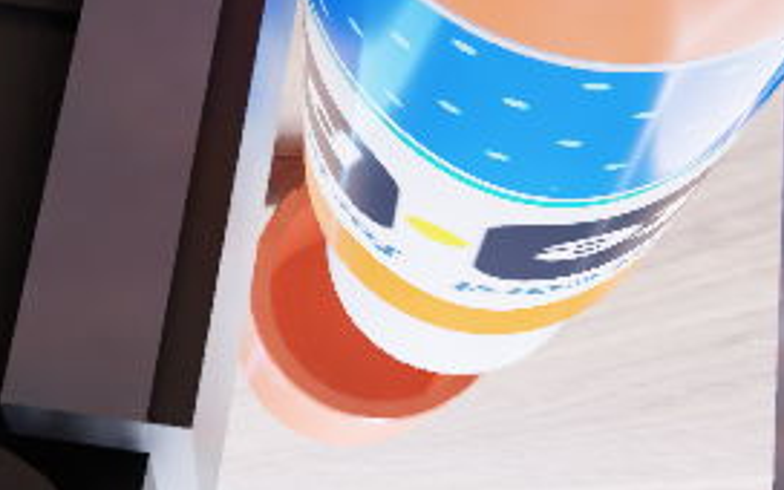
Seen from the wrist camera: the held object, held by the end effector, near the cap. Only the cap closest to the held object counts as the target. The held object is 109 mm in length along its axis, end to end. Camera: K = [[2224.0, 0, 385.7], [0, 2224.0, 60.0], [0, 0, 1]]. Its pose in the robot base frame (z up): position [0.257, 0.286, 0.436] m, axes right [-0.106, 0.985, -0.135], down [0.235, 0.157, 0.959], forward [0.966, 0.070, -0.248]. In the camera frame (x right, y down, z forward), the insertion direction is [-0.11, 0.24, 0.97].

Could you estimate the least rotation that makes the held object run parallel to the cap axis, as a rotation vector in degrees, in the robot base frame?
[0, 1, -4]
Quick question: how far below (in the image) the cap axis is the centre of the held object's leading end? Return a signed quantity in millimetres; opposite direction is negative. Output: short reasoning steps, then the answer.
Leading end at (457, 243), cap at (382, 287)
Gap along the axis ≈ 35.4 mm
Pushed straight in, it lands at (406, 302)
Its miss has a component of 14.4 px down in the image
Scale that way ≈ 10.58 px/mm
Offset = 14.4 / 10.58 = 1.4 mm
Final answer: +1.4
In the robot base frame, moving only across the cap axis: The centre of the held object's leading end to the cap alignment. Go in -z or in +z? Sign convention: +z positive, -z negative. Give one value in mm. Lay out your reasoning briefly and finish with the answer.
Move right ≈ -2.3 mm, along [0.00, 0.99, -0.14]
Move down in the image ≈ -1.4 mm, along [0.00, 0.14, 0.99]
z: -2.3 × -0.14 + -1.4 × 0.99 = -1.1 mm
Final answer: -1.1
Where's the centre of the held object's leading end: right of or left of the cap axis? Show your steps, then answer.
Leading end at (457, 243), cap at (382, 287)
Gap along the axis ≈ 35.4 mm
Pushed straight in, it lands at (406, 302)
Its miss has a component of 24.0 px right
Scale that way ≈ 10.55 px/mm
Offset = 24.0 / 10.55 = 2.3 mm
Final answer: right
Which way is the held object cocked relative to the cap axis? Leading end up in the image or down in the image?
down
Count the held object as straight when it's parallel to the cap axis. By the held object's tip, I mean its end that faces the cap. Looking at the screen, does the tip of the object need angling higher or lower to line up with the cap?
Higher
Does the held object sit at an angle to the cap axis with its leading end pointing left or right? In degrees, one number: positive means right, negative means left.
+4
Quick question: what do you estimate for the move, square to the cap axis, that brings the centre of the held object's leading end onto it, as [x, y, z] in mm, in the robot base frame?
[0.0, -2.4, -1.0]
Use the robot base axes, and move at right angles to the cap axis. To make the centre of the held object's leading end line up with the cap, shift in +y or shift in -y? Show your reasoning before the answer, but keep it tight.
Move right ≈ -2.3 mm, along [0.00, 0.99, -0.14]
Move down in the image ≈ -1.4 mm, along [0.00, 0.14, 0.99]
y: -2.3 × 0.99 + -1.4 × 0.14 = -2.5 mm
Final answer: -y
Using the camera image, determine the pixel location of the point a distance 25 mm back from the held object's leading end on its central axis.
(481, 175)
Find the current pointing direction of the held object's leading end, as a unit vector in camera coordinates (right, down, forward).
[-0.03, 0.26, 0.96]
